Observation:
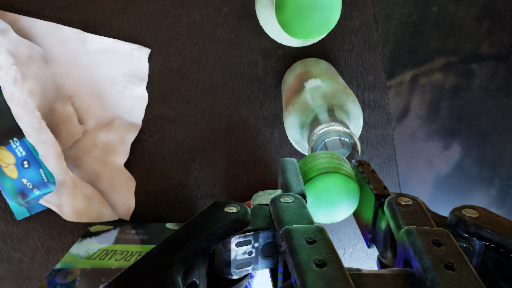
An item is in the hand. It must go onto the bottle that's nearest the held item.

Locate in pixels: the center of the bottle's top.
[339, 166]

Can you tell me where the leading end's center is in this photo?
[322, 175]

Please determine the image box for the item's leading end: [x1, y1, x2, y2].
[293, 150, 351, 199]

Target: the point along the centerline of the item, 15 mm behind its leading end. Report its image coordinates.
[328, 195]

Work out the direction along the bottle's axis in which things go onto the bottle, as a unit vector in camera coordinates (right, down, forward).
[0.05, -0.37, 0.93]

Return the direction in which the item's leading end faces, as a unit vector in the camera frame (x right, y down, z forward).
[0.00, -0.45, 0.89]

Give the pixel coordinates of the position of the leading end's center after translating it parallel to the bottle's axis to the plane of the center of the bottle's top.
[321, 171]

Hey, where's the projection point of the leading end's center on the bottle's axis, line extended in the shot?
[341, 171]

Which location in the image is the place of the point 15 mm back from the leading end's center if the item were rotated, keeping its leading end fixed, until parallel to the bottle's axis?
[326, 192]

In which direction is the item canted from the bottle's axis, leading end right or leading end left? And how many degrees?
left, 1.0°

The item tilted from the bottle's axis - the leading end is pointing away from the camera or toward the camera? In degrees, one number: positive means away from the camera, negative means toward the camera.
-6.0

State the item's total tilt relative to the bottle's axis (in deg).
6.1°
